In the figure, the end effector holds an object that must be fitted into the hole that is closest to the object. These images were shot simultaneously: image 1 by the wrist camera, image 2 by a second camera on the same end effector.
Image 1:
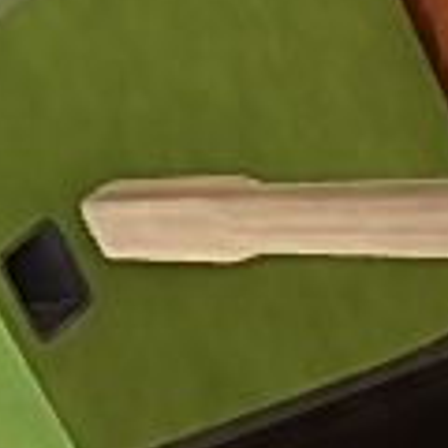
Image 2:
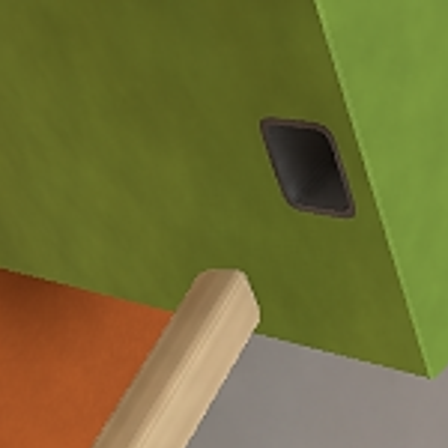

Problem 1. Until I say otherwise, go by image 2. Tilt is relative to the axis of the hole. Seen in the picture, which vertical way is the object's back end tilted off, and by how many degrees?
Down, 11.3°
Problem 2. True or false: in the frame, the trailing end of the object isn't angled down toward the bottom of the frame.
False
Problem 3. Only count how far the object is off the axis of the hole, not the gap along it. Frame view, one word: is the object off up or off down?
down
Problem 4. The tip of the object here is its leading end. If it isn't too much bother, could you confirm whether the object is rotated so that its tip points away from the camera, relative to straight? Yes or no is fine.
Yes
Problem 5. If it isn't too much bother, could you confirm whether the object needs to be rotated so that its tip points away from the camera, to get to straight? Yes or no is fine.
No
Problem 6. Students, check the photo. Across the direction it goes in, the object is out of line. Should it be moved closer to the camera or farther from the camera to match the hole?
Closer
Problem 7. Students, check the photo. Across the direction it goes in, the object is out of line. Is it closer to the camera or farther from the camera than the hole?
Farther
